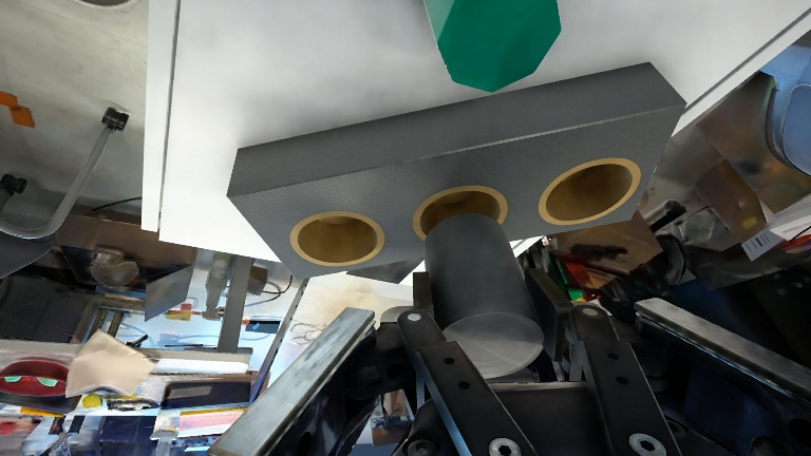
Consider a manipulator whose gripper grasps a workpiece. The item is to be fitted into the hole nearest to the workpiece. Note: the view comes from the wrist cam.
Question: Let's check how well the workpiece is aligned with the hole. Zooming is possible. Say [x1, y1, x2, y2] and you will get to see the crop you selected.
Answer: [350, 130, 660, 440]
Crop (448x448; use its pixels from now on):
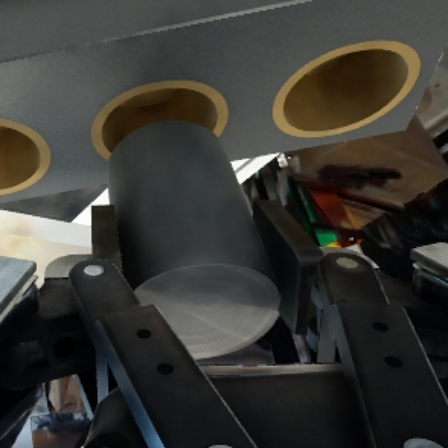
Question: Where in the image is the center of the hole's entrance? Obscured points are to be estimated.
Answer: (159, 128)
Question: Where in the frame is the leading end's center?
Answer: (166, 167)
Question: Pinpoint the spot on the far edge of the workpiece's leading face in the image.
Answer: (176, 209)
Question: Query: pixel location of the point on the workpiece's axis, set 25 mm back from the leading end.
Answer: (177, 217)
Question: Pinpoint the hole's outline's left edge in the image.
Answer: (101, 141)
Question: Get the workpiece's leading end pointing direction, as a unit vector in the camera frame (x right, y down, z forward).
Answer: [-0.02, -0.61, 0.80]
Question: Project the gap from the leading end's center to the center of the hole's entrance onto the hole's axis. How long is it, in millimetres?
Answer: 18.3 mm
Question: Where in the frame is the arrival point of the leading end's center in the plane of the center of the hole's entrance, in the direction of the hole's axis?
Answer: (157, 127)
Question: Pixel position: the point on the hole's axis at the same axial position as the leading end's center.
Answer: (168, 168)
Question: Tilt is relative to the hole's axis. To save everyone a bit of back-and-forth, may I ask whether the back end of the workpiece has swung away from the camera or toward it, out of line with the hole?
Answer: Toward
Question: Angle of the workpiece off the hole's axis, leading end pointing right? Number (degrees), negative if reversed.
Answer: 0
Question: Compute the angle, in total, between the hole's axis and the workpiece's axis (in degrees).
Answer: 16
